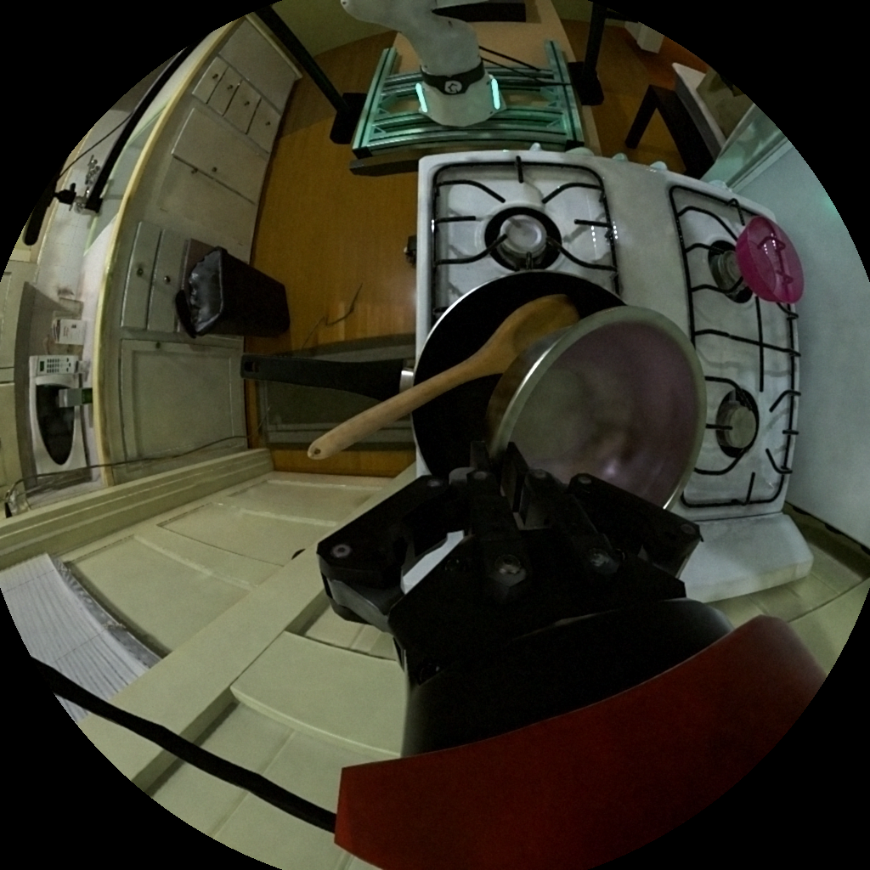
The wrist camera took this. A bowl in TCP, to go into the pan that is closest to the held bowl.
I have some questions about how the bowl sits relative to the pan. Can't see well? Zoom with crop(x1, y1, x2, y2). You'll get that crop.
crop(320, 110, 820, 610)
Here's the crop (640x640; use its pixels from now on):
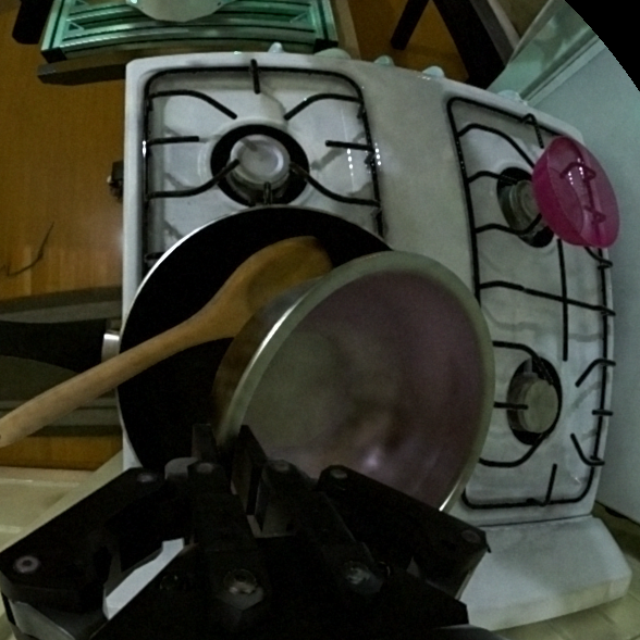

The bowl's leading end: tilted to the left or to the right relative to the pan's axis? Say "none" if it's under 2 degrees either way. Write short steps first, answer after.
Leading end at x=297, y=391
50 mm back along its center line: x=342, y=418
If it were straight, that would be at x=312, y=399
The difference has a component of 33.1 px to the right
At about 1.77 px/mm, that's 33.1 / 1.77 = 18.7 mm
Its rear end leans asin(18.7 / 50) = 22° that way, so its leading end points to the left
So: left

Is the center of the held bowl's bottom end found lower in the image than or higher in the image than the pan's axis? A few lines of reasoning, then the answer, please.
Leading end at x=297, y=391, pan at x=293, y=381
Gap along the axis ≈ 34.6 mm
Pushed straight in, it lands at x=290, y=386
Its miss has a component of 5.5 px toward the bottom of the picture
Scale that way ≈ 1.38 px/mm
Offset = 5.5 / 1.38 = 4.0 mm
So: lower

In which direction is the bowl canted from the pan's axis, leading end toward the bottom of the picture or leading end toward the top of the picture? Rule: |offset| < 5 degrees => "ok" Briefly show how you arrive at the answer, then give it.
Leading end at x=297, y=391
50 mm back along its center line: x=342, y=418
If it were straight, that would be at x=312, y=399
The difference has a component of 18.8 px toward the bottom of the picture
At about 1.87 px/mm, that's 18.8 / 1.87 = 10.1 mm
Its rear end leans asin(10.1 / 50) = 12° that way, so its leading end points toward the top of the picture
So: up

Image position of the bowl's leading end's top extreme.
x=306, y=322

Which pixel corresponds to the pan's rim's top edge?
x=290, y=208

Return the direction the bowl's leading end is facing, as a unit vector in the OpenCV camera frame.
[-0.18, -0.35, 0.92]
